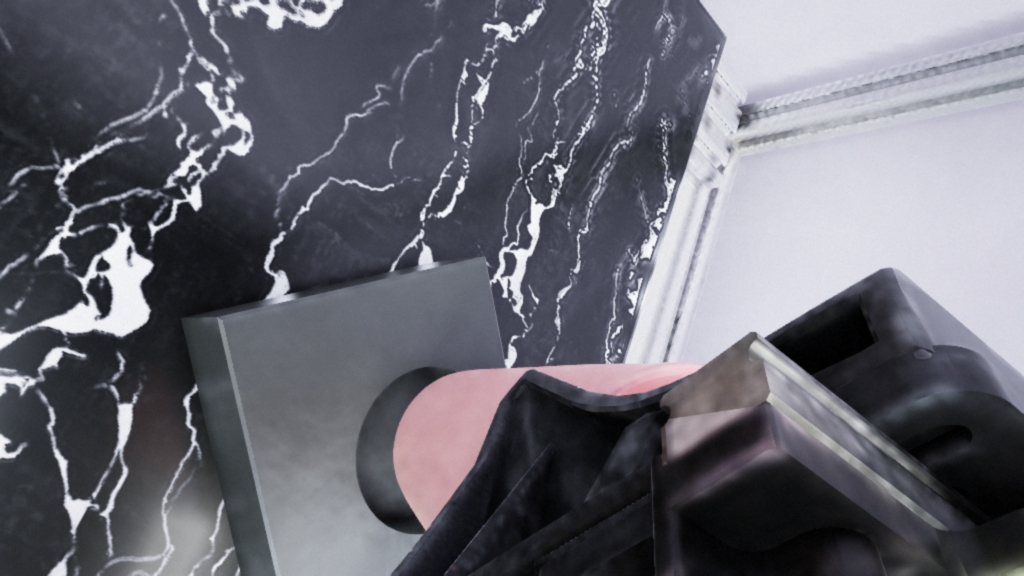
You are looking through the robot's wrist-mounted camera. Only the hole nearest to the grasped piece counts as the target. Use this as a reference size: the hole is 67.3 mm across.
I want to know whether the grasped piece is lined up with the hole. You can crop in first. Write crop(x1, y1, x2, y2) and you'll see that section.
crop(240, 210, 580, 550)
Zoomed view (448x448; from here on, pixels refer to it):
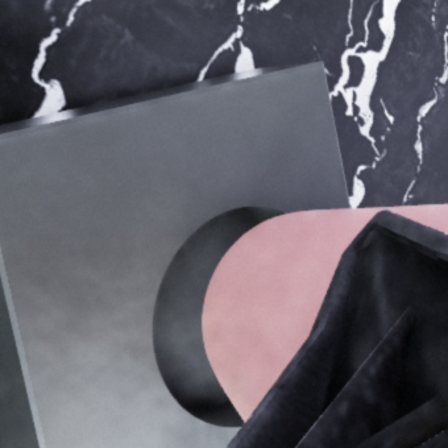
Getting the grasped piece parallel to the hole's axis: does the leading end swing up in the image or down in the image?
down
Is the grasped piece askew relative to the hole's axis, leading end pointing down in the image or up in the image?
up
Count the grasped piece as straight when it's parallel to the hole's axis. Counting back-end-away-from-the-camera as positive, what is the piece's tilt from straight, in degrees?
-14 degrees
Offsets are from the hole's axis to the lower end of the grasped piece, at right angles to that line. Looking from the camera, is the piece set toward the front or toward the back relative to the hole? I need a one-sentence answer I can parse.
It is set toward the back.
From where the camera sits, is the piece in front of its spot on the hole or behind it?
behind
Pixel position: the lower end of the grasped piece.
[299, 312]
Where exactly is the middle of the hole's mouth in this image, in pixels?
[250, 315]
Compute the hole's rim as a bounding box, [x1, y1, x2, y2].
[152, 206, 335, 427]
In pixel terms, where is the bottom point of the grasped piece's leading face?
[271, 413]
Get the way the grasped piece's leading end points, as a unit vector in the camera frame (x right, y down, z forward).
[-0.43, 0.01, 0.90]
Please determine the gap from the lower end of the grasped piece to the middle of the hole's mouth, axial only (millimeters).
19 mm
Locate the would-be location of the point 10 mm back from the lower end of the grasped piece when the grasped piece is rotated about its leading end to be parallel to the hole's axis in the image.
[320, 317]
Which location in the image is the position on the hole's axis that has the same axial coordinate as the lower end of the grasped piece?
[287, 323]
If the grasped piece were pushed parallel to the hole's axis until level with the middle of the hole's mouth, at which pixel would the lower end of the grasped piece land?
[262, 304]
